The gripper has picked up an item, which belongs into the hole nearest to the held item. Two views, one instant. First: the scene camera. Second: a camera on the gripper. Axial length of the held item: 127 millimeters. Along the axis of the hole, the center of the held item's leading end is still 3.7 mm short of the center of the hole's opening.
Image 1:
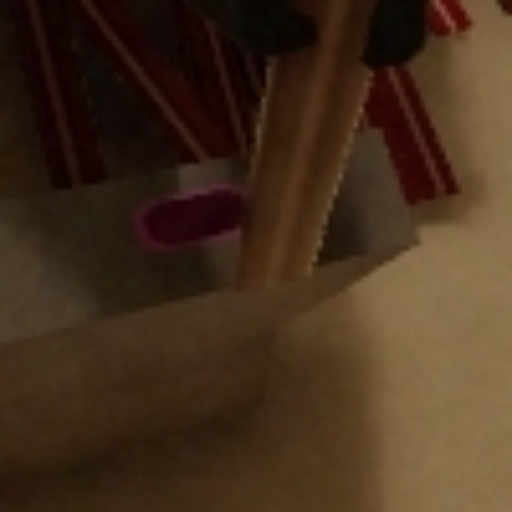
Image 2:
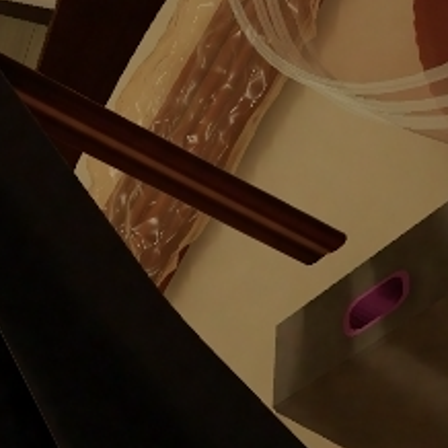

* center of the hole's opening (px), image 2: (375, 303)
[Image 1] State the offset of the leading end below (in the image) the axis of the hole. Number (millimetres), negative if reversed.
5
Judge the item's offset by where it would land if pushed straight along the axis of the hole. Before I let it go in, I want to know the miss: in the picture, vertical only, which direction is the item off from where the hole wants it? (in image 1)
Down
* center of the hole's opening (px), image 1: (197, 217)
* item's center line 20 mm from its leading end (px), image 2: (173, 171)
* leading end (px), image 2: (325, 249)
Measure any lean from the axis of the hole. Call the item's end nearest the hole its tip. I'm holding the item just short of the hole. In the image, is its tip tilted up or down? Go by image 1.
Down
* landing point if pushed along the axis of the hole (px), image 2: (355, 265)
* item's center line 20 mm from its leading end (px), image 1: (292, 193)
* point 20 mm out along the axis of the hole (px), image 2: (202, 208)
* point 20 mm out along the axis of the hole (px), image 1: (255, 160)
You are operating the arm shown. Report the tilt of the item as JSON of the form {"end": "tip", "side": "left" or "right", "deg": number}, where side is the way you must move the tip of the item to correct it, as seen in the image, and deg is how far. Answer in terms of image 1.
{"end": "tip", "side": "left", "deg": 9}
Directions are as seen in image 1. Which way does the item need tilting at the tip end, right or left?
Left
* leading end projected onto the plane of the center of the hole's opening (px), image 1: (261, 284)
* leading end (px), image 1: (272, 276)
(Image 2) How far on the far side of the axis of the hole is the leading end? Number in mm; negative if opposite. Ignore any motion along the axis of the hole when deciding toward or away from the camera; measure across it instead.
7
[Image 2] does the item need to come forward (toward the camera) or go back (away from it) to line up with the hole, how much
forward, 7 mm
